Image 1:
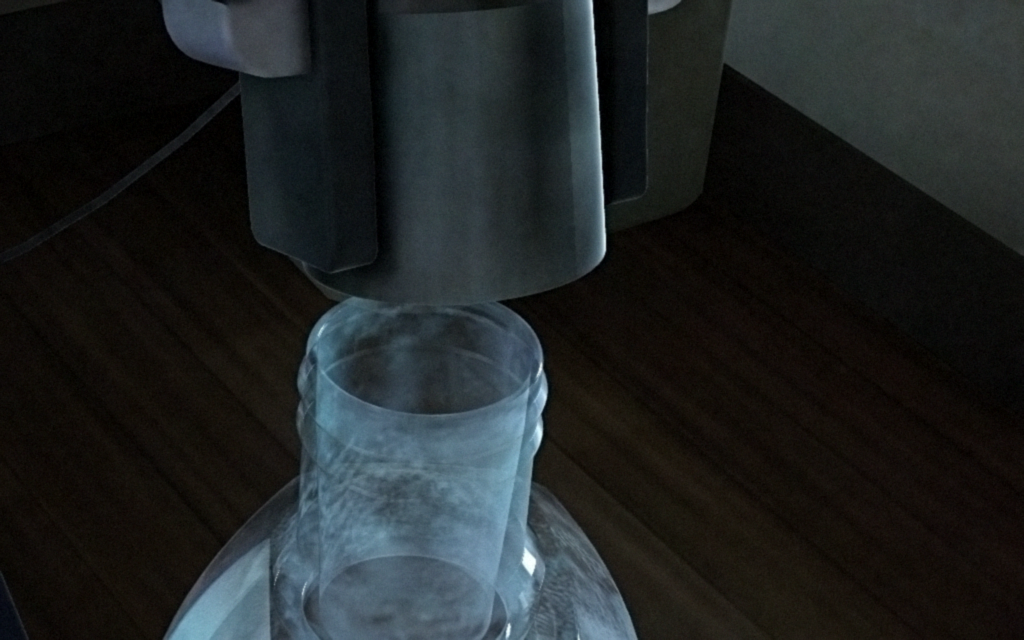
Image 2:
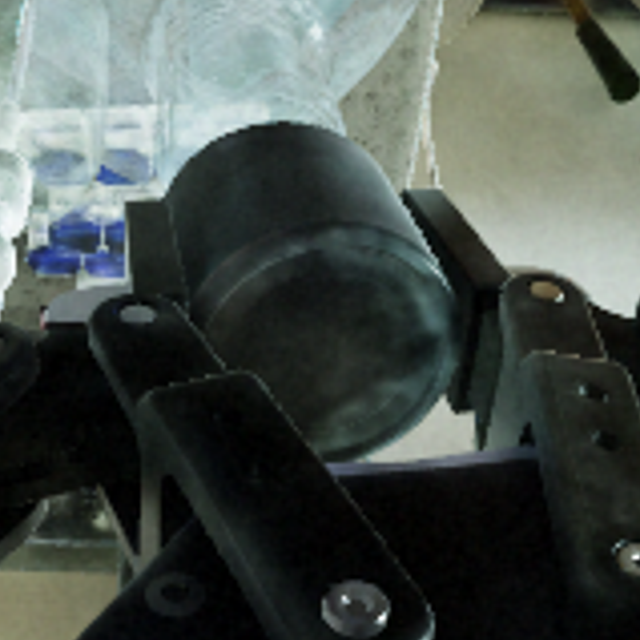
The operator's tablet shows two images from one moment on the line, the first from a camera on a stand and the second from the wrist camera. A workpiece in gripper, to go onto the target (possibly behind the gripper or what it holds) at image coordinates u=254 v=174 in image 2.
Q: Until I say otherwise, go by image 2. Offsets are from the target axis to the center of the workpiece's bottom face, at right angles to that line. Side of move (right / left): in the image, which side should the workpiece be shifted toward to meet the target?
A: Left
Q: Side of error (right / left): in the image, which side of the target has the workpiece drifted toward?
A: Right
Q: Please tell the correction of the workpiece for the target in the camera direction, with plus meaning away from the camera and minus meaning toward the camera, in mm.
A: -1.7 mm
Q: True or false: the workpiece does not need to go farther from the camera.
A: True
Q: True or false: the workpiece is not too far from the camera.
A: False
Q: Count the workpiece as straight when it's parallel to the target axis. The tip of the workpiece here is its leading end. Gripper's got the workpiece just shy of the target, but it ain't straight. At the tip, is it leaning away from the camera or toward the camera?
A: Away
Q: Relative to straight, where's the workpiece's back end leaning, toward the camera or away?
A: It's leaning toward the camera.
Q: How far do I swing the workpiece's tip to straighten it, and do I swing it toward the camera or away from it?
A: 15°, toward the camera
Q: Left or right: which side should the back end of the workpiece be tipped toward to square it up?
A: Left
